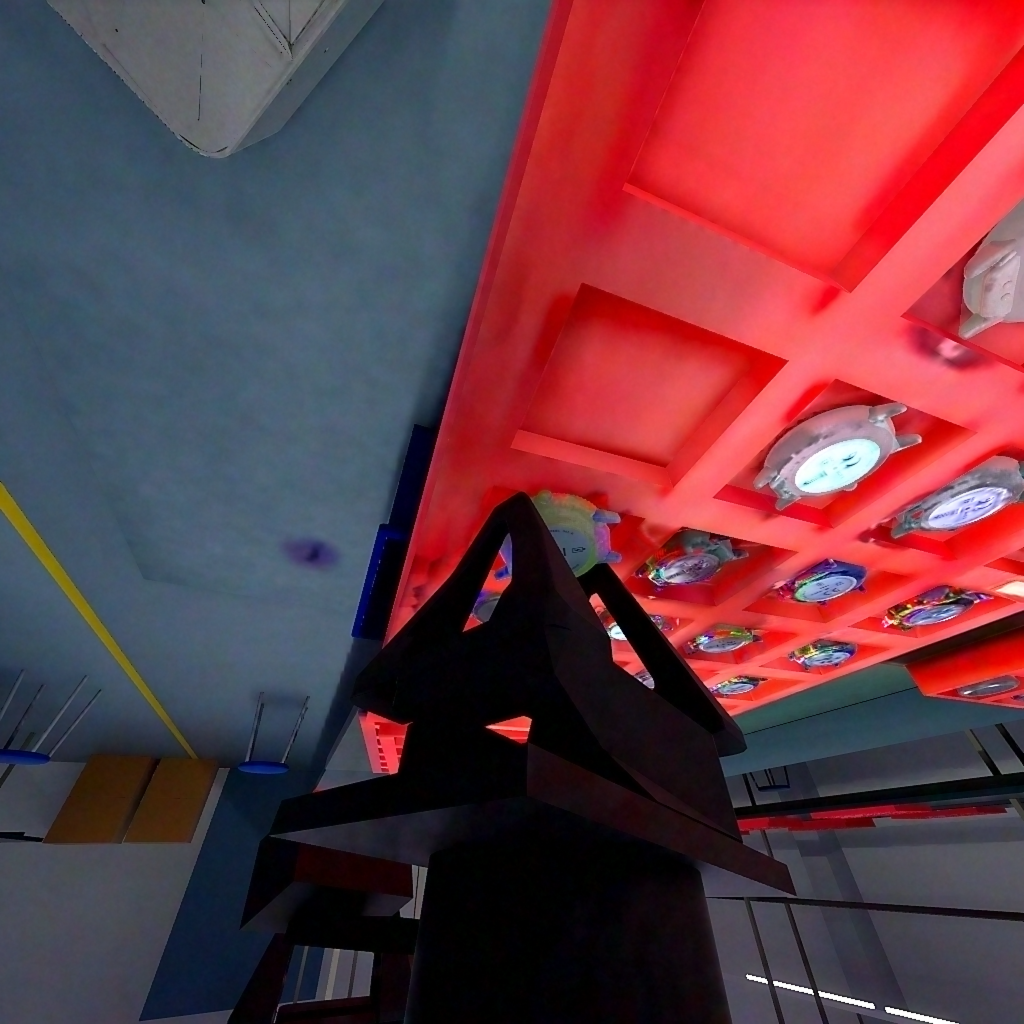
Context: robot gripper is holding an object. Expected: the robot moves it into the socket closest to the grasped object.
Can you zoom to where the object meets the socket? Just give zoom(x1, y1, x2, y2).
zoom(410, 290, 800, 680)
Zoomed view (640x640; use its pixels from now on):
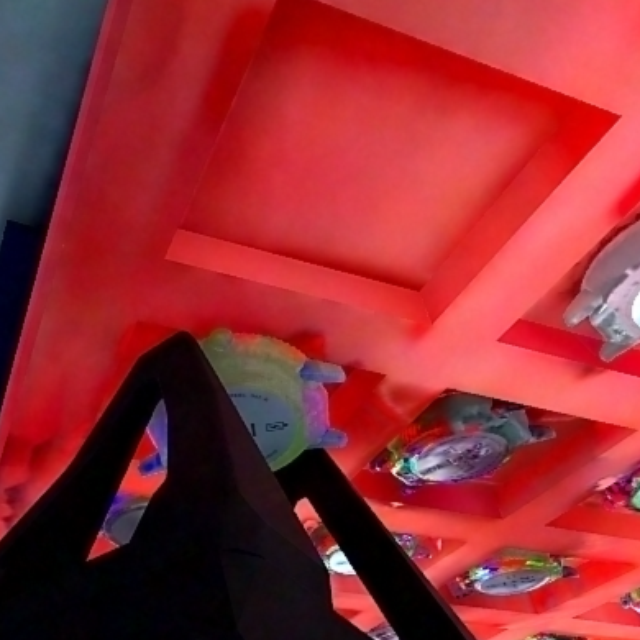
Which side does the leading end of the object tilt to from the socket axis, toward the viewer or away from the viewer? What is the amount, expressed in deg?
10 degrees away
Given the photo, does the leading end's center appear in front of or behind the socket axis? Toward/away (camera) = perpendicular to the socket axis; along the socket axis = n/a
in front
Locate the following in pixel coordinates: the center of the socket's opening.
(223, 415)
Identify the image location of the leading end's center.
(232, 399)
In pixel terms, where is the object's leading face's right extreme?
(320, 389)
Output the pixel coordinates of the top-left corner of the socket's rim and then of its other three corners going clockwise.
(137, 319), (388, 374), (286, 484), (79, 451)
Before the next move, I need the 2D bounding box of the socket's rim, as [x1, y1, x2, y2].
[79, 319, 388, 484]
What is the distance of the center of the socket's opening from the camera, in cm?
18.8 cm
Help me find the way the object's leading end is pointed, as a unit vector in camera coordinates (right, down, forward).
[-0.03, -0.64, 0.77]
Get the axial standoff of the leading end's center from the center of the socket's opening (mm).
11
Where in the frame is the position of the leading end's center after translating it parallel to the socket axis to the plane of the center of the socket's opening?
(228, 363)
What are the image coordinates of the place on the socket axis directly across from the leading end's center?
(227, 449)
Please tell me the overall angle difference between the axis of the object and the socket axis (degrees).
10
